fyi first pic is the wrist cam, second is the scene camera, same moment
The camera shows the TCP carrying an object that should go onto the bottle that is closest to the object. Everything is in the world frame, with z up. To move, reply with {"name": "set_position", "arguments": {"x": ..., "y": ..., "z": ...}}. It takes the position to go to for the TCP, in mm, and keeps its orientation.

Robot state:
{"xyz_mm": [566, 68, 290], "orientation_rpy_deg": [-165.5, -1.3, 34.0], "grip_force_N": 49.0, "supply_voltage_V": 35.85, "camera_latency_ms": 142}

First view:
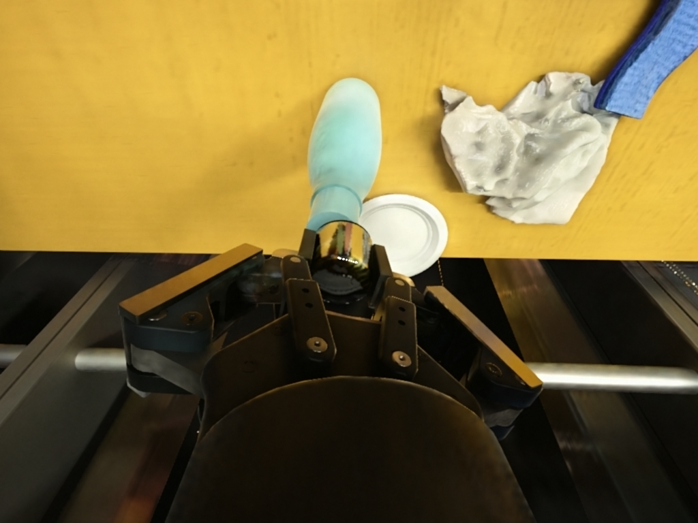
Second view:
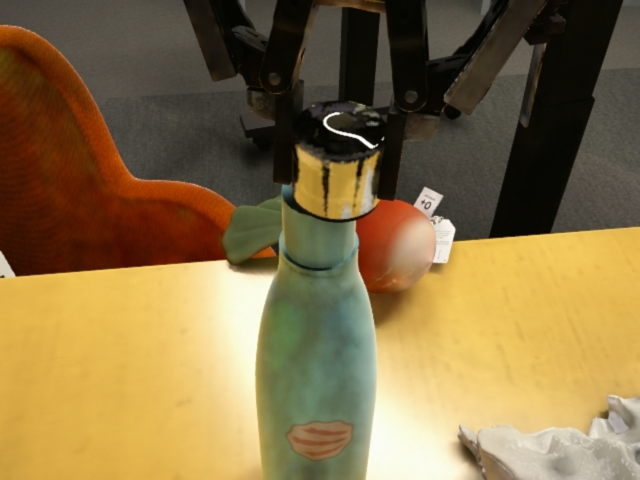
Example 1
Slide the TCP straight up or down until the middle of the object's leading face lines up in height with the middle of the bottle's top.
{"name": "set_position", "arguments": {"x": 566, "y": 68, "z": 287}}
